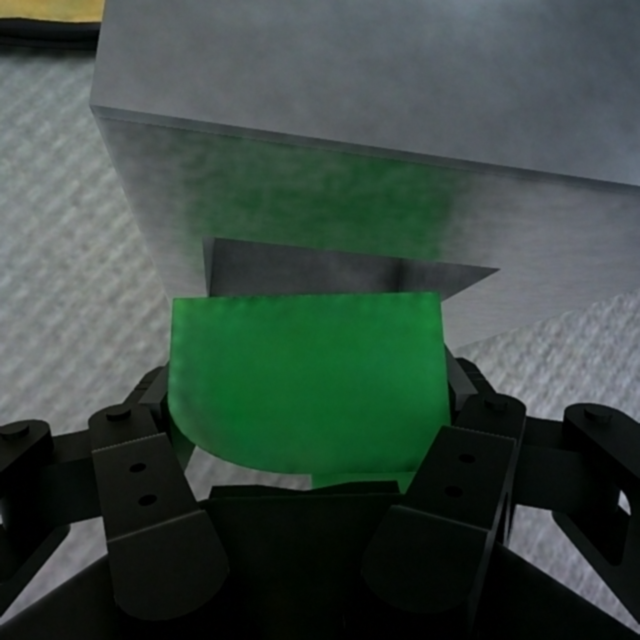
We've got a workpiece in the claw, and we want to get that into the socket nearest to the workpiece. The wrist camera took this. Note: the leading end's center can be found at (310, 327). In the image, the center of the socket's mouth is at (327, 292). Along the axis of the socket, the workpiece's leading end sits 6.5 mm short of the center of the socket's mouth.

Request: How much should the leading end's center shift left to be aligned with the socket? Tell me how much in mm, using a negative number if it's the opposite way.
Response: -4

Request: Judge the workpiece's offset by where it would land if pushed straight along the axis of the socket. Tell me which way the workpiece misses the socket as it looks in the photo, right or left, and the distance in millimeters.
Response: Left, 4 millimeters

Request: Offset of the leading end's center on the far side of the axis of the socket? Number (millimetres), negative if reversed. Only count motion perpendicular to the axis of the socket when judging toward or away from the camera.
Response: 17

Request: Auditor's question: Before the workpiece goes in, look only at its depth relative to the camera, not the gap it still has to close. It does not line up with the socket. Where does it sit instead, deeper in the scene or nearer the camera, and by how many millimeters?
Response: Deeper in the scene, 17 mm

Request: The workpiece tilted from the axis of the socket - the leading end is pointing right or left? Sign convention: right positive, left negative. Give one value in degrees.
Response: -4

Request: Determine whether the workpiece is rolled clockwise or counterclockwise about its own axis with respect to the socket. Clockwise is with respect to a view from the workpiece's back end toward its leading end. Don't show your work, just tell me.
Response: Counterclockwise

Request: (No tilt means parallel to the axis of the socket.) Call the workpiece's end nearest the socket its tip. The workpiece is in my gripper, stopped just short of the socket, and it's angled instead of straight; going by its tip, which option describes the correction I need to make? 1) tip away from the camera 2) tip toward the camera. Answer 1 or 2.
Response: 2
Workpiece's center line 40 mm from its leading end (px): (312, 469)
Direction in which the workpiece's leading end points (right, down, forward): [-0.02, -0.97, 0.26]
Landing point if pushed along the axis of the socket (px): (311, 306)
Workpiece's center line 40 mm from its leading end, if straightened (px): (303, 469)
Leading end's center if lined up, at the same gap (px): (326, 316)
